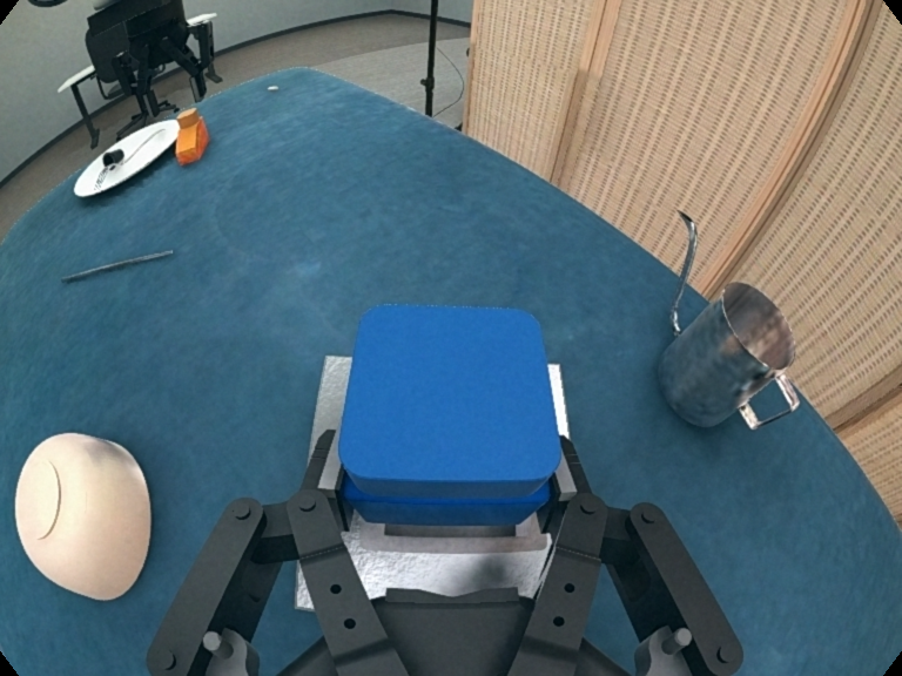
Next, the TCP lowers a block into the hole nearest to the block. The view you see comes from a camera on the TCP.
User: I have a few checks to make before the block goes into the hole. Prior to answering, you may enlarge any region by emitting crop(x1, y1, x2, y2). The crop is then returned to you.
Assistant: crop(280, 290, 610, 620)
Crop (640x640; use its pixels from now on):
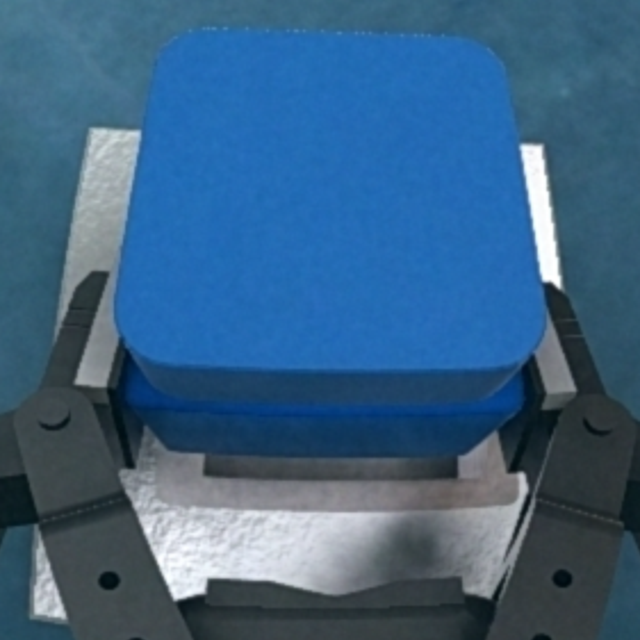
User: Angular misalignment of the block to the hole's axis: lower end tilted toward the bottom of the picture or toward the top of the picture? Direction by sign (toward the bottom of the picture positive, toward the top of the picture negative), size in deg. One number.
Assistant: 5
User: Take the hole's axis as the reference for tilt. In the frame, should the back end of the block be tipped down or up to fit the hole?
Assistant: down
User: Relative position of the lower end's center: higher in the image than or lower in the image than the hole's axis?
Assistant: Higher
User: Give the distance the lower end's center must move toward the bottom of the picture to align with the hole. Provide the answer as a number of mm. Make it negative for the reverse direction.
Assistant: 3.8
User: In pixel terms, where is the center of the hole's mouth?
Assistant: (340, 339)
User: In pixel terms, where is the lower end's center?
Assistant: (319, 316)
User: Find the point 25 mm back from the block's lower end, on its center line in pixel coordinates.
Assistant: (323, 269)
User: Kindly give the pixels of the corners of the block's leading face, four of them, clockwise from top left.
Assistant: (188, 188), (450, 195), (472, 455), (162, 451)
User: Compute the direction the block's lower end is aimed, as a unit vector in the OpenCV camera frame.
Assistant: [-0.05, 0.62, 0.78]
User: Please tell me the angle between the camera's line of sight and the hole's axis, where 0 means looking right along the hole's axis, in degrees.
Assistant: 15
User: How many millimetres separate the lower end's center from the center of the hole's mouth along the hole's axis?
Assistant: Hard to tell when looking along the axis: about 0 to 12 mm. A side view would settle it.
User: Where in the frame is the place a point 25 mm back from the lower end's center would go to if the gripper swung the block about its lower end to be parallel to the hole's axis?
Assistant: (324, 280)
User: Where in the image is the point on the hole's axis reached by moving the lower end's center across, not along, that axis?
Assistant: (342, 333)
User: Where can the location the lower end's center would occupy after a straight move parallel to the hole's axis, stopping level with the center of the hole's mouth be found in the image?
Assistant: (318, 323)
